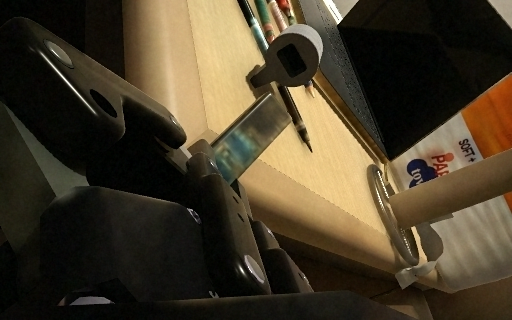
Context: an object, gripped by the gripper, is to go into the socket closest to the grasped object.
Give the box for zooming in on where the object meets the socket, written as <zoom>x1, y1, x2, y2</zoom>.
<zoom>170, 0, 380, 210</zoom>
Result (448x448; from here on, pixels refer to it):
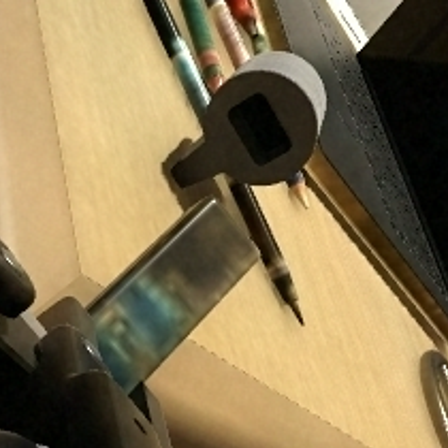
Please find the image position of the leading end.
[227, 229]
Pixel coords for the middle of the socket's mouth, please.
[259, 130]
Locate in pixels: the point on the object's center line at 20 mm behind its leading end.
[174, 283]
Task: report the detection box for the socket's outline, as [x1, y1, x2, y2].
[224, 89, 294, 168]
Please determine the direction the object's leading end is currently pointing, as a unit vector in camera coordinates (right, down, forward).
[0.60, -0.64, 0.48]
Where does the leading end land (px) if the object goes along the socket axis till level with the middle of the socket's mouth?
[268, 148]
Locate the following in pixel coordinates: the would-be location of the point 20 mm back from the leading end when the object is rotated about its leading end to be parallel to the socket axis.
[212, 260]
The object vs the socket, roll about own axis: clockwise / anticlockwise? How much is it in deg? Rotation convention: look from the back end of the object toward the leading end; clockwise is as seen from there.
9° anticlockwise
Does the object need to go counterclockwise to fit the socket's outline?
No
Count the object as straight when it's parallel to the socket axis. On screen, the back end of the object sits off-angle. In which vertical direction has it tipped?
Down
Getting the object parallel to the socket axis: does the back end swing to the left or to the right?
Right
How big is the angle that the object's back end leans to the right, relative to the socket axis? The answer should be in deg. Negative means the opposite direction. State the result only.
-26
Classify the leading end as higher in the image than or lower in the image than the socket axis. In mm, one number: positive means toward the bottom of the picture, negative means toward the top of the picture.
5
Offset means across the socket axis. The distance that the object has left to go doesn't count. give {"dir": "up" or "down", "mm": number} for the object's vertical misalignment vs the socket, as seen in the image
{"dir": "down", "mm": 5}
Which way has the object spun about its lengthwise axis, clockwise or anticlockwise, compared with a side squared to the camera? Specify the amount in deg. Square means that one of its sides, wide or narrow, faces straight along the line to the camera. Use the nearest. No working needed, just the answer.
9° clockwise
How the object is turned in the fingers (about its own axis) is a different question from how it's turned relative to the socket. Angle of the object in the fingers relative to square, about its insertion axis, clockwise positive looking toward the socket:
-9°
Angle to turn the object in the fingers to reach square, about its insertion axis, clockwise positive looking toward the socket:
+9°
